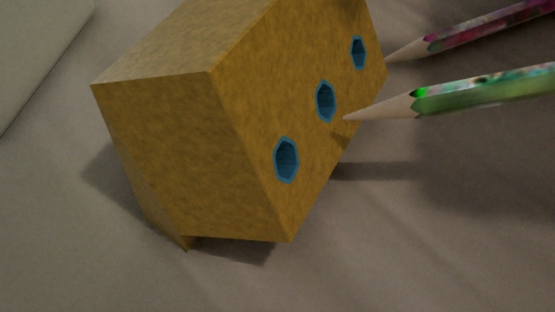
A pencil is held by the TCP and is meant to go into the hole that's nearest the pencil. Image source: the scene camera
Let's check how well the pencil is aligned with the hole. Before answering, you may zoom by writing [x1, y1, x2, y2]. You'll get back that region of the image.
[260, 20, 490, 250]
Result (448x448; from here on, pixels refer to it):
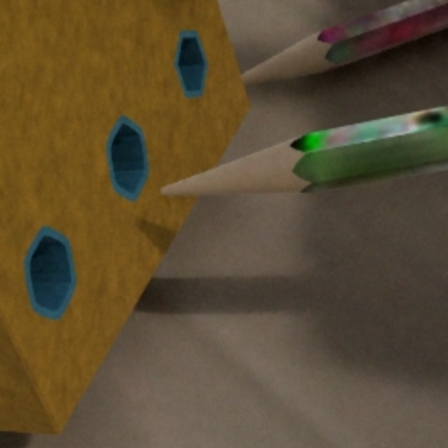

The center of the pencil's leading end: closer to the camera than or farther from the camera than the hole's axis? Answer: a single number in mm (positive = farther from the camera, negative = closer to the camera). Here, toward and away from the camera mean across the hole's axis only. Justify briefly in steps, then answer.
Leading end at (162, 191), hole at (128, 158)
Gap along the axis ≈ 7.0 mm
Pushed straight in, it lands at (116, 194)
Its miss has a component of 13.8 px closer to the camera
Scale that way ≈ 3.64 px/mm
Offset = 13.8 / 3.64 = 3.8 mm
=> -3.8

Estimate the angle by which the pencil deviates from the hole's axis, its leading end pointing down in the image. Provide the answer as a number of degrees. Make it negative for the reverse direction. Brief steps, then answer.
Leading end at (162, 191)
30 mm back along its center line: (394, 147)
If it were straight, that would be at (387, 179)
The difference has a component of 31.1 px up in the image
At about 8.32 px/mm, that's 31.1 / 8.32 = 3.7 mm
Its rear end leans asin(3.7 / 30) = 7° that way, so its leading end points down in the image
=> +7

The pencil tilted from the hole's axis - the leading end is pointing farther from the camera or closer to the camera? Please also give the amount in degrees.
11° closer

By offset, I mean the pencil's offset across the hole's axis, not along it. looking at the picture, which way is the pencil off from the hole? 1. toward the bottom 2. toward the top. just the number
1

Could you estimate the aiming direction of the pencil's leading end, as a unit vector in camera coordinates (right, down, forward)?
[-0.91, 0.16, 0.39]

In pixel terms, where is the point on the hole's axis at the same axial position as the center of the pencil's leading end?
(173, 155)
